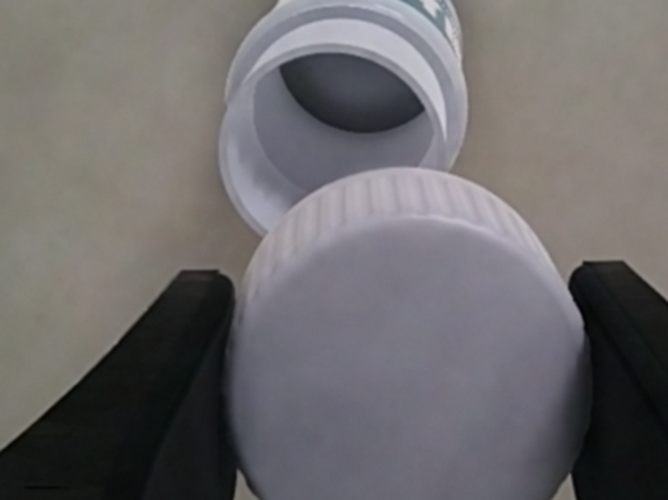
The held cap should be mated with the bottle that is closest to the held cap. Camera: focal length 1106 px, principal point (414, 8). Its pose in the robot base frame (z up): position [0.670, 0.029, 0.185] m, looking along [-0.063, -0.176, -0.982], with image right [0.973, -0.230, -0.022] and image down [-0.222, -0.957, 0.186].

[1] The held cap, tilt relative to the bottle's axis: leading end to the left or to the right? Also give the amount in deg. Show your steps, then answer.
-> Leading end at (399, 325)
10 mm back along its center line: (405, 361)
If it were straight, that would be at (396, 371)
The difference has a component of 7.2 px to the right
At about 9.91 px/mm, that's 7.2 / 9.91 = 0.7 mm
Its back end leans asin(0.7 / 10) = 4° that way, so its leading end points to the left
So: left, 4°

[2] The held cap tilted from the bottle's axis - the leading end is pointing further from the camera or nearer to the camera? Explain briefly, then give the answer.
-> If it were straight, the held cap would be seen about 27° from end-on
It's seen about 21° from end-on
Its back end leans 27 - 21 = 6° nearer to the camera, so its leading end points further from the camera
So: further

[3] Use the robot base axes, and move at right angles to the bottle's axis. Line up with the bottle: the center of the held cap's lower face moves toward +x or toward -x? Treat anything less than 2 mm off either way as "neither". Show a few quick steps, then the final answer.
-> Move to the right ≈ -11.6 mm, along [0.92, -0.40, 0.00]
Move further from the camera ≈ -7.7 mm, along [-0.40, -0.92, 0.00]
x: -11.6 × 0.92 + -7.7 × -0.4 = -7.6 mm
So: -x

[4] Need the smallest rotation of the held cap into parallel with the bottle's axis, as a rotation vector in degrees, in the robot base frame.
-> [5, -6, 0]

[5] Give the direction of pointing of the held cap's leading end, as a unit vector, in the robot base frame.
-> [-0.11, -0.08, -0.99]

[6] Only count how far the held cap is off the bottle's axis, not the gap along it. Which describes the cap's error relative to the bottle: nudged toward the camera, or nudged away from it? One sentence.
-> It's nudged away from the camera.

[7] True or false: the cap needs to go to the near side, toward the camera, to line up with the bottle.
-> True

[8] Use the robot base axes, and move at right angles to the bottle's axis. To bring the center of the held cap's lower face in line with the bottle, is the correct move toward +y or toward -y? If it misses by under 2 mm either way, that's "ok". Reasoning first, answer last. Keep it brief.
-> Move to the right ≈ -11.6 mm, along [0.92, -0.40, 0.00]
Move further from the camera ≈ -7.7 mm, along [-0.40, -0.92, 0.00]
y: -11.6 × -0.4 + -7.7 × -0.92 = 11.7 mm
So: +y

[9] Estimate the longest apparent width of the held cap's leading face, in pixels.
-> 327 px

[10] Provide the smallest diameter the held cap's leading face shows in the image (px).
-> 313 px

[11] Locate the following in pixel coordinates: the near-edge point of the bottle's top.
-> (350, 44)

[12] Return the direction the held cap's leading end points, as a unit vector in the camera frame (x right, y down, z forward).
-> [-0.07, -0.08, 0.99]

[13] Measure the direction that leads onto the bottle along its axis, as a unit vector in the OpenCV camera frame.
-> [0.02, -0.19, 0.98]

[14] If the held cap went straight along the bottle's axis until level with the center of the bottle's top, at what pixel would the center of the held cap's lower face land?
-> (407, 222)
